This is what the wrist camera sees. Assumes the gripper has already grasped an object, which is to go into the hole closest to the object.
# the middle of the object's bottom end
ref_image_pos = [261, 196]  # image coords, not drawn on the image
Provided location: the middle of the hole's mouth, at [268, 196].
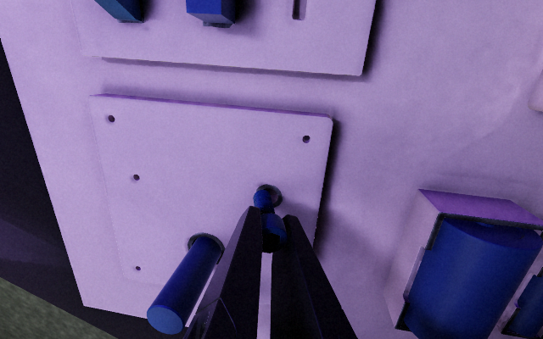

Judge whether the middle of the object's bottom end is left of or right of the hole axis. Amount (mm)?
3.0 mm left

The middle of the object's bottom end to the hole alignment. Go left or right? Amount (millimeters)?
3.0 mm right

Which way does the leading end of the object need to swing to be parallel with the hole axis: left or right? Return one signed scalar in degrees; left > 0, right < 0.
-18

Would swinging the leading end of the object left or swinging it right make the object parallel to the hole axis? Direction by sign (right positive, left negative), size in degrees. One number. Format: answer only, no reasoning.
18

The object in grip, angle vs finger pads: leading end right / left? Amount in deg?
3° right

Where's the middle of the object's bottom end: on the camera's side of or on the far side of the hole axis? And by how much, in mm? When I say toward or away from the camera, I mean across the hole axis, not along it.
0.7 mm to the camera's side

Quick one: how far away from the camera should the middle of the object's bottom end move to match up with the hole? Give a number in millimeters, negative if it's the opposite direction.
0.7

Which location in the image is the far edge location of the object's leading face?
[259, 203]

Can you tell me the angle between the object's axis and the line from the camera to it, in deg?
35

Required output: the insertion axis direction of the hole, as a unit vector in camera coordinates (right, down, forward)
[0.15, -0.36, 0.92]

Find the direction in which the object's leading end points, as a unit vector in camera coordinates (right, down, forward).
[-0.15, -0.46, 0.88]

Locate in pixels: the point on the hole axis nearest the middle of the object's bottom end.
[267, 200]

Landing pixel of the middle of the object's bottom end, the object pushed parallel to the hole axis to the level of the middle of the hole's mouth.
[263, 193]
